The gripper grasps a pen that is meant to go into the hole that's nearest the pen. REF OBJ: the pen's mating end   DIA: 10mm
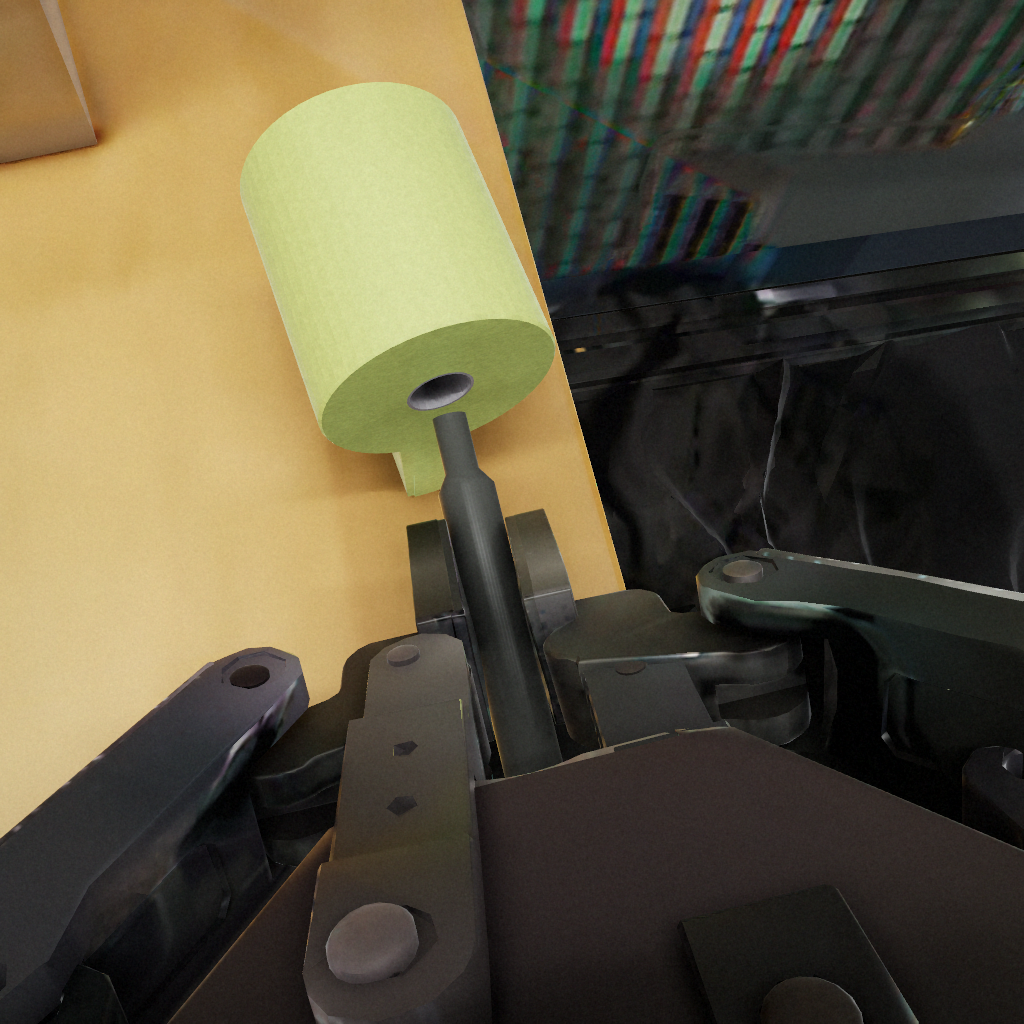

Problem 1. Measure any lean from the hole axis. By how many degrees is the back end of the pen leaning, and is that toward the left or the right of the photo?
8°, toward the left.
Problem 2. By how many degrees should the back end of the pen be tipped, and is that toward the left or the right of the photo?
8°, toward the right.
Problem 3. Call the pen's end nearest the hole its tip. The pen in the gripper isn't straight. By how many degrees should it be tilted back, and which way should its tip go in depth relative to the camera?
11°, tip away from the camera
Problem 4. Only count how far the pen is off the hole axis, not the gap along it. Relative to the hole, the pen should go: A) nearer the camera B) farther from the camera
B
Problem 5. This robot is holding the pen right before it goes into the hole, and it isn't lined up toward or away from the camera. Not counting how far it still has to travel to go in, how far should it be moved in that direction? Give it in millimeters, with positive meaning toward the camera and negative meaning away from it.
-0.6 mm
